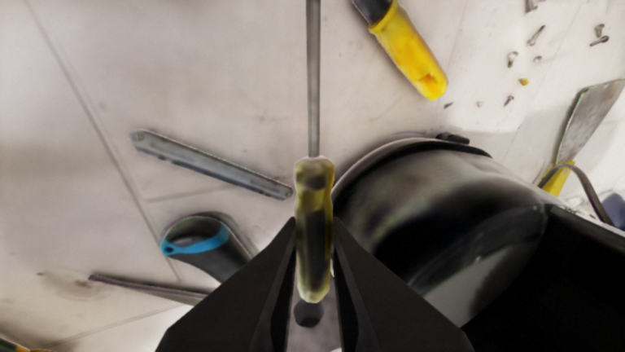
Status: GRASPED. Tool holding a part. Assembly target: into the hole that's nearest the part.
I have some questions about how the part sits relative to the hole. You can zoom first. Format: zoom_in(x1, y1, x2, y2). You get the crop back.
zoom_in(190, 172, 370, 352)
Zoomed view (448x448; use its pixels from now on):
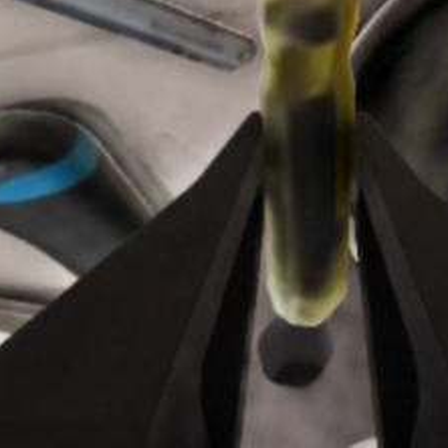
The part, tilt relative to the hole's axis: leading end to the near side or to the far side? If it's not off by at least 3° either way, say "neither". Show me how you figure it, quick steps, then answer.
If it were straight, the part would be seen about 30° from end-on
It's seen about 38° from end-on
Its back end leans 38 - 30 = 8° to the far side, so its leading end points to the near side
Final answer: near side
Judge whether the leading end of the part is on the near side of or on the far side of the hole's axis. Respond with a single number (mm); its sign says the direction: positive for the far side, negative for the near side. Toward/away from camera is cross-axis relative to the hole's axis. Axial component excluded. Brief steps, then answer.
Leading end at (307, 304), hole at (295, 345)
Gap along the axis ≈ 39.8 mm
Pushed straight in, it lands at (309, 383)
Its miss has a component of 38.5 px to the near side
Scale that way ≈ 3.62 px/mm
Offset = 38.5 / 3.62 = 10.6 mm
Final answer: -10.6
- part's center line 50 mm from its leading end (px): (306, 140)
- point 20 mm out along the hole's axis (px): (293, 308)
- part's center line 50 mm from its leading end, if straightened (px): (302, 163)
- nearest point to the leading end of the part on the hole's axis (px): (291, 266)
